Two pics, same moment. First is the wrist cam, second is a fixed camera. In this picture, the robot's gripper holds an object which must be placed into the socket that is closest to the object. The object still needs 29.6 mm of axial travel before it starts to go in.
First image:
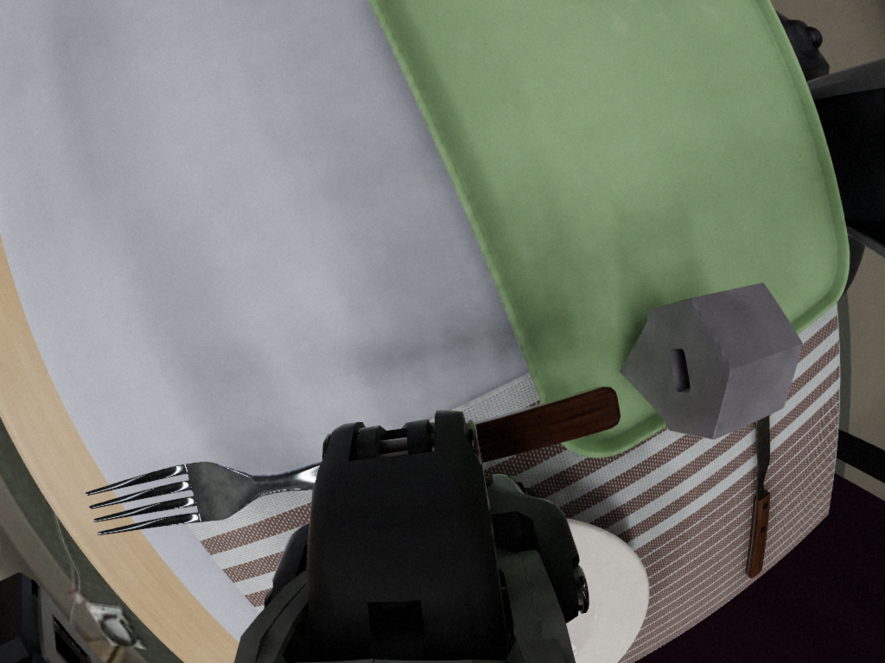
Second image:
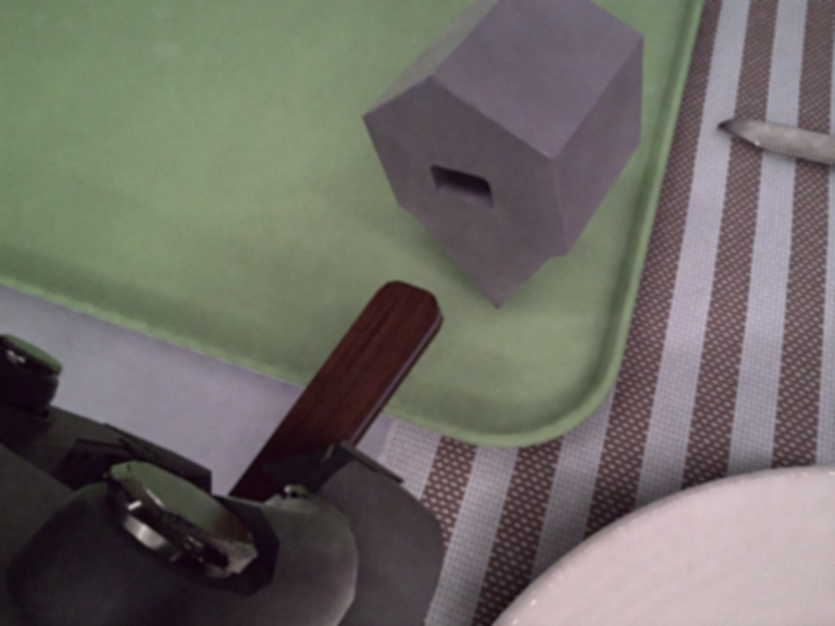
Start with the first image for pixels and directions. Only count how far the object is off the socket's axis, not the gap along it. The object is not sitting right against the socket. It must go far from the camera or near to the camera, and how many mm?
Near to the camera, by 5.5 mm.
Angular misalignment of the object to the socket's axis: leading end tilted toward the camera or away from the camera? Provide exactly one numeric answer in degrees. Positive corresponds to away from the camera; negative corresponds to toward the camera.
0
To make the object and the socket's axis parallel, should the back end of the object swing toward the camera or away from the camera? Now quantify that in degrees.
0°
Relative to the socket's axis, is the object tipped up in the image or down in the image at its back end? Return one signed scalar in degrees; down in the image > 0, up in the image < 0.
1
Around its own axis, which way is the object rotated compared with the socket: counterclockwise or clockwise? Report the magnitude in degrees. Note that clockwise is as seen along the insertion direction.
0°
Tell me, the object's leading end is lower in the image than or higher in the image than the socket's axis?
lower
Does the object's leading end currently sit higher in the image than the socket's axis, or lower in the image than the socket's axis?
lower
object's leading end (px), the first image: [614, 403]
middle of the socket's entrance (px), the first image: [680, 370]
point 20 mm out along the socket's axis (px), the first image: [639, 382]
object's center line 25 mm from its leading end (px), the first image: [555, 421]
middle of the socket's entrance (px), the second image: [461, 186]
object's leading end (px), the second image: [419, 294]
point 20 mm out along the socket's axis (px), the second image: [416, 244]
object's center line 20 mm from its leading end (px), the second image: [370, 363]
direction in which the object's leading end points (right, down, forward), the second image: [0.54, -0.76, 0.37]
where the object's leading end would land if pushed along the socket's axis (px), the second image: [486, 205]
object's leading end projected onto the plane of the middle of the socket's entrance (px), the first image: [676, 385]
